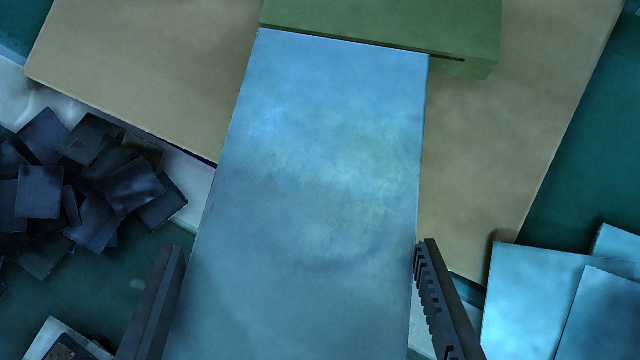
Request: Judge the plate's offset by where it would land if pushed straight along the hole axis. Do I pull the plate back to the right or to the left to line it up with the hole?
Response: right
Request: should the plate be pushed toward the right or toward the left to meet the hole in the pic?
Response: toward the right
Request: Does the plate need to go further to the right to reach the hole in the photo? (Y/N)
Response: Y
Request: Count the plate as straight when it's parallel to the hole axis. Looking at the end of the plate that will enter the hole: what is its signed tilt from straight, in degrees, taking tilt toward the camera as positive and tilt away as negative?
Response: -8°
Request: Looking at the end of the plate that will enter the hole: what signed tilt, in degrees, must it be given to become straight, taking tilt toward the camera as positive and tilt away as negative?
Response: 8°
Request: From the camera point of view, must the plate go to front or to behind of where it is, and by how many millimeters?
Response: To behind, 4.6 mm
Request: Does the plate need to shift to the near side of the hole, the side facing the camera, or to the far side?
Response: far
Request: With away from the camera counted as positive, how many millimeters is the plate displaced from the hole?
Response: -4.6 mm
